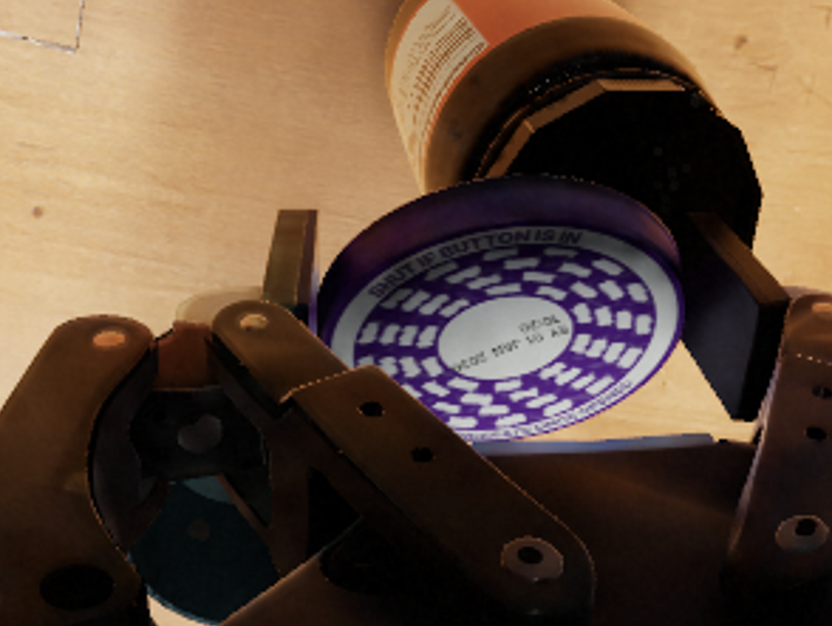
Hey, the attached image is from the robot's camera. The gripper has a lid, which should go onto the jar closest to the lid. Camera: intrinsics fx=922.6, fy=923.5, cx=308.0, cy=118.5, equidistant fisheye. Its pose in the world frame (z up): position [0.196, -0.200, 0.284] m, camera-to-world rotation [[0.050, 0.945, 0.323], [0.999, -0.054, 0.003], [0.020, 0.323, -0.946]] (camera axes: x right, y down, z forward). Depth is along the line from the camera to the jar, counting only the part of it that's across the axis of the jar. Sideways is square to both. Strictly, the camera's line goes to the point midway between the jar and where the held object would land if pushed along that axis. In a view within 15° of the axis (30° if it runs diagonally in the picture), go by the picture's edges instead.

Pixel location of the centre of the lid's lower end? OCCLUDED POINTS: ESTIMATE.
(500, 309)
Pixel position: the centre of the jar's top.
(626, 234)
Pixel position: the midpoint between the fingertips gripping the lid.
(494, 247)
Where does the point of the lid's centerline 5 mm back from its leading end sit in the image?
(504, 330)
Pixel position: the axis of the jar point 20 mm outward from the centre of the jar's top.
(662, 283)
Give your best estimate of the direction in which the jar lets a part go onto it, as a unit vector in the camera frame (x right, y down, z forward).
[-0.02, -0.32, 0.95]
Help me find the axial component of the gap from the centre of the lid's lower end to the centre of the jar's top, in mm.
12.6 mm
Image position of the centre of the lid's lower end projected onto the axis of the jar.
(648, 264)
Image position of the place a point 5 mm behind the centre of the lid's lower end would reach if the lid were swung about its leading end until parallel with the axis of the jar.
(506, 323)
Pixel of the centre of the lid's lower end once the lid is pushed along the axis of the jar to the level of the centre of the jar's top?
(487, 276)
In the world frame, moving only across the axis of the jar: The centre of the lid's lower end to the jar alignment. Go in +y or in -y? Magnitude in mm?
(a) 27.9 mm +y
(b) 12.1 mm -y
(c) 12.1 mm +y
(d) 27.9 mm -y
a
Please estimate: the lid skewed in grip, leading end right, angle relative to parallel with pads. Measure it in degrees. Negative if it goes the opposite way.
-0.4
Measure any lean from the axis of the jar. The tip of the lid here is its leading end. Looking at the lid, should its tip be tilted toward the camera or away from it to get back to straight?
away
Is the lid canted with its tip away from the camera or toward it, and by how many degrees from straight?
Tip toward the camera, 16.2°
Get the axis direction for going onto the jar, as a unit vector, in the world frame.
[0.00, 0.00, -1.00]
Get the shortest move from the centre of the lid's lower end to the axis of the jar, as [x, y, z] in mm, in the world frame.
[-6.6, 27.9, 0.0]
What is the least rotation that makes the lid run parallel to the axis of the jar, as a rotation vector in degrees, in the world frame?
[-3, -20, 0]
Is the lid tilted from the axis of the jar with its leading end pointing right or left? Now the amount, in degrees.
right, 12.6°
